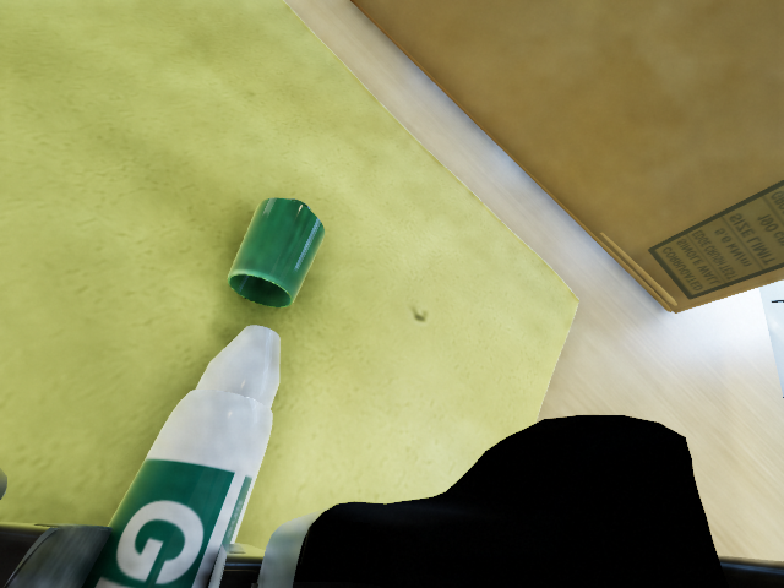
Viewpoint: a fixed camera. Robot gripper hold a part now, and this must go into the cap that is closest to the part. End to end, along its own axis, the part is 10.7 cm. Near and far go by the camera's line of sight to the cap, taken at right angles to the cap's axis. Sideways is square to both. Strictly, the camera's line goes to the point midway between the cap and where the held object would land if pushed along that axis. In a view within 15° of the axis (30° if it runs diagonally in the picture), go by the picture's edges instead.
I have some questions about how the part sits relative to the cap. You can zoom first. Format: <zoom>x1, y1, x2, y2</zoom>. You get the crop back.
<zoom>60, 150, 480, 570</zoom>
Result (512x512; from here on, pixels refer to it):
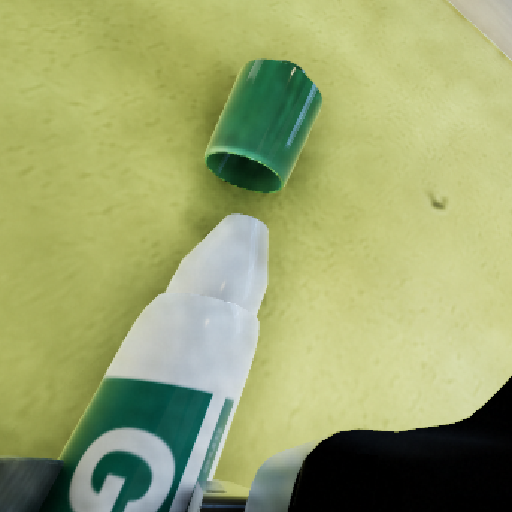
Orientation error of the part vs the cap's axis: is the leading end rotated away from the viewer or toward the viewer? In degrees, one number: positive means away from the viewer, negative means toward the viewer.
10
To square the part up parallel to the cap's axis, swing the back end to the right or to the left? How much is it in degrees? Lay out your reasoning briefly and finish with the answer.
Leading end at (246, 226)
30 mm back along its center line: (165, 410)
If it were straight, that would be at (170, 410)
The difference has a component of 5.5 px to the left
At about 7.63 px/mm, that's 5.5 / 7.63 = 0.7 mm
Its back end leans asin(0.7 / 30) = 1° that way, so its leading end points to the right
=> Right, 1°
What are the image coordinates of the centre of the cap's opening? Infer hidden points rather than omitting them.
(244, 173)
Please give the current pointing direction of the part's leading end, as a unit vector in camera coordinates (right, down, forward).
[0.10, -0.76, 0.64]
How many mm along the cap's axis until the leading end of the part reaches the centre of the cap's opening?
10.0 mm
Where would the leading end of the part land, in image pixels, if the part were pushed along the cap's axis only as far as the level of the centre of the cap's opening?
(265, 180)
